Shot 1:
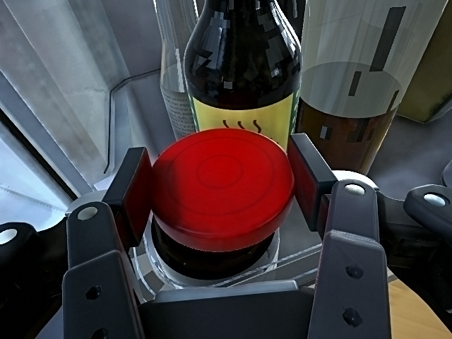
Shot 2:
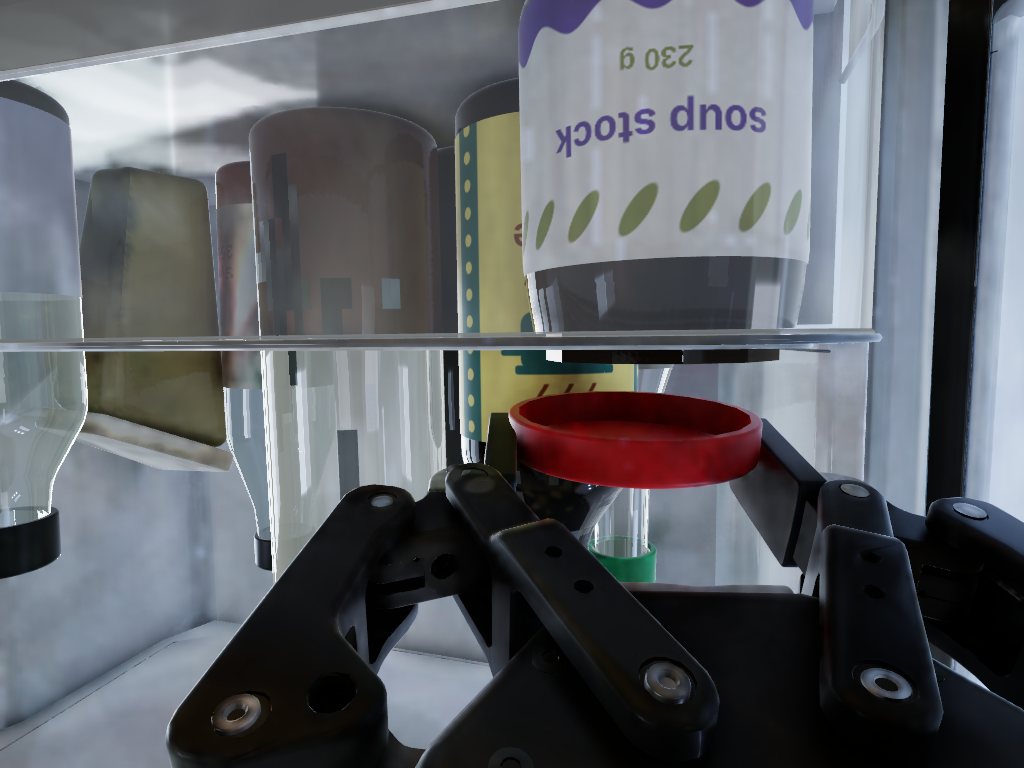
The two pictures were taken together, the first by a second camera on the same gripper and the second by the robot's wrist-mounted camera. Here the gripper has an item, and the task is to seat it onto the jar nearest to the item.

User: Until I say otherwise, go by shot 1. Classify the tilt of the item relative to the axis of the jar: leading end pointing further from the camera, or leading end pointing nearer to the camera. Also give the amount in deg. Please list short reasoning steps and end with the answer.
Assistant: If it were straight, the item would be seen about 37° from end-on
It's seen about 41° from end-on
Its rear end leans 41 - 37 = 4° further from the camera, so its leading end points nearer to the camera
So: Nearer, 4 degrees
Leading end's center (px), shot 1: x=221, y=187
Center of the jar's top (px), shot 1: x=211, y=208
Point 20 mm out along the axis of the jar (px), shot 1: x=205, y=183
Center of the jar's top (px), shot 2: x=658, y=359
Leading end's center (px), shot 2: x=630, y=411
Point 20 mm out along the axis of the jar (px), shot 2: x=657, y=436
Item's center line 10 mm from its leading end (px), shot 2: x=629, y=448
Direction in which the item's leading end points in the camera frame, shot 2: [0.00, -0.99, -0.16]
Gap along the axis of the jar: 13.5 mm
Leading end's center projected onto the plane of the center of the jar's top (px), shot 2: x=631, y=359
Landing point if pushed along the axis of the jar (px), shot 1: x=224, y=203
